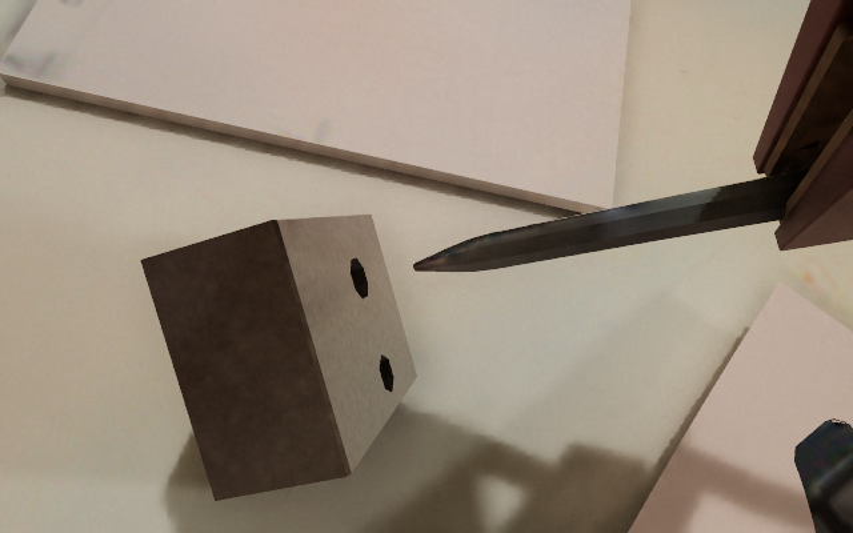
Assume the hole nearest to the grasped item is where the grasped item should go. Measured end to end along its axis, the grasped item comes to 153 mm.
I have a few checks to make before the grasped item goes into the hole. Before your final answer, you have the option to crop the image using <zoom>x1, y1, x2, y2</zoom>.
<zoom>300, 170, 530, 400</zoom>
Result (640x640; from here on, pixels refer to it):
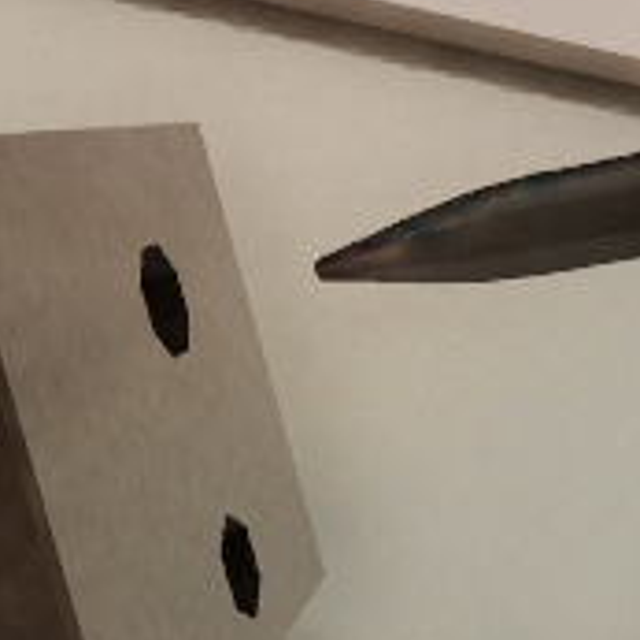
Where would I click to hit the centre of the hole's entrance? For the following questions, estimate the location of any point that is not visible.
(165,300)
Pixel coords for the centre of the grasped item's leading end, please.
(316,270)
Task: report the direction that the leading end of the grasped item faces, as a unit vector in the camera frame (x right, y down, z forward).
[-0.90, 0.19, 0.39]
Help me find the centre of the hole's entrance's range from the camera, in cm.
11.8 cm
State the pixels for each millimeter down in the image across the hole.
13.1
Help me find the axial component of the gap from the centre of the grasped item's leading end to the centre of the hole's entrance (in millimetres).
11.4 mm
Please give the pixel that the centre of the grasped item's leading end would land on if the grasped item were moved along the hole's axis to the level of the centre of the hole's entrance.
(179,307)
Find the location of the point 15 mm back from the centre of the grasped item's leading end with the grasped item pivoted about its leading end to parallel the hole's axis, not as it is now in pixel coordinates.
(505,219)
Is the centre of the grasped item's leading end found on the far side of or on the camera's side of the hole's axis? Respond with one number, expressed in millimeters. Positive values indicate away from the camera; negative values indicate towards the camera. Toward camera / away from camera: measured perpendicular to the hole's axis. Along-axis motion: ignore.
2.7
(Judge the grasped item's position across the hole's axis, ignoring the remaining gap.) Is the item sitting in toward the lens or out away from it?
out
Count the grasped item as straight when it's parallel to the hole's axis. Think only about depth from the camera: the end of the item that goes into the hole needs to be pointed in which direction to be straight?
Toward the camera
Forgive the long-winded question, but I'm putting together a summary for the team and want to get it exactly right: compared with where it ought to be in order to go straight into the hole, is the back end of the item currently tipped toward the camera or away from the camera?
Toward
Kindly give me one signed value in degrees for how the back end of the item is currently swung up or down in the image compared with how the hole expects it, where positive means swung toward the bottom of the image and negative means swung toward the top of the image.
+2.9°
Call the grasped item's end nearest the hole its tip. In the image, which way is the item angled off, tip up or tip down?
Tip up
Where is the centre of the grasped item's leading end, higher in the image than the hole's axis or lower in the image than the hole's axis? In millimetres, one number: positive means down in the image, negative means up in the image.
0.8
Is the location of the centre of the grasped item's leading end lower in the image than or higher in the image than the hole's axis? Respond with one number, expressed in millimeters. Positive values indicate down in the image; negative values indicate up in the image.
0.8
